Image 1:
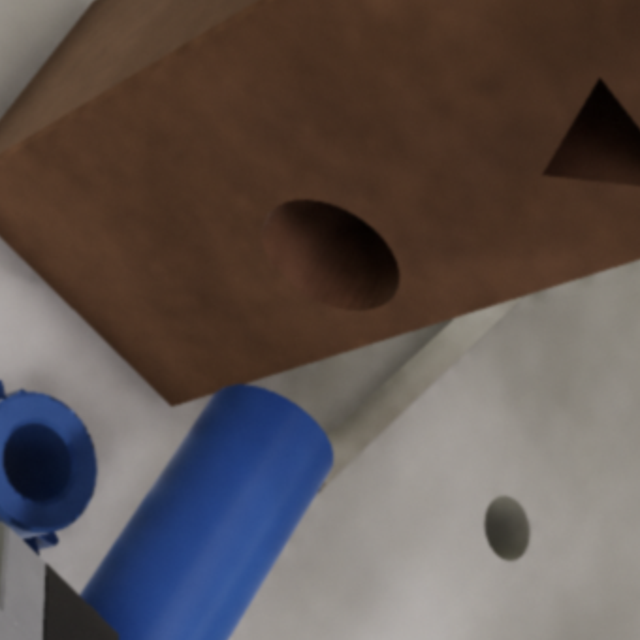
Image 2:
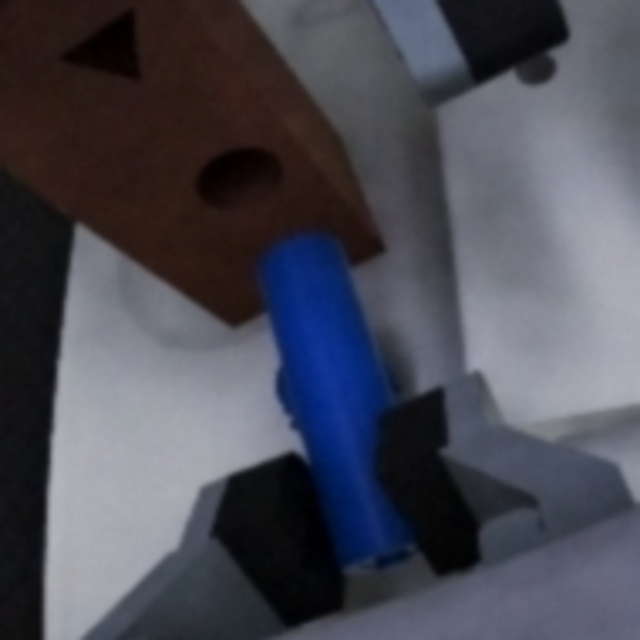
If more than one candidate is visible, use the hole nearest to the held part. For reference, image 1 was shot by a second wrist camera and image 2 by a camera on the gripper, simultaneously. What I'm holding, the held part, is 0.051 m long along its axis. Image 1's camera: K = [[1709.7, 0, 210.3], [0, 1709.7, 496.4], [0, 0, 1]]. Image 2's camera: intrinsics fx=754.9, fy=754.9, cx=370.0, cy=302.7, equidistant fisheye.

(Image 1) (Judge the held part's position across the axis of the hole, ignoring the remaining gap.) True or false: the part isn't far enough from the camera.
False
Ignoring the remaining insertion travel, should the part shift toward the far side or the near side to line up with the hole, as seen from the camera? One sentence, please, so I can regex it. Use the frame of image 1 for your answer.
It should shift toward the near side.
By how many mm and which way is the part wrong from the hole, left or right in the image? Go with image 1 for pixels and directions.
4.2 mm right
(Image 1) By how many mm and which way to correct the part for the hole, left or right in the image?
4.2 mm left
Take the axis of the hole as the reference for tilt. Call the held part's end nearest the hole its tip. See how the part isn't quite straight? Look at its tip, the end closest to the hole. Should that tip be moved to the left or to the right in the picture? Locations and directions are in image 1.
Left
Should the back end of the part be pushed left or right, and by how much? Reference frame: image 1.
Right, 1.6°
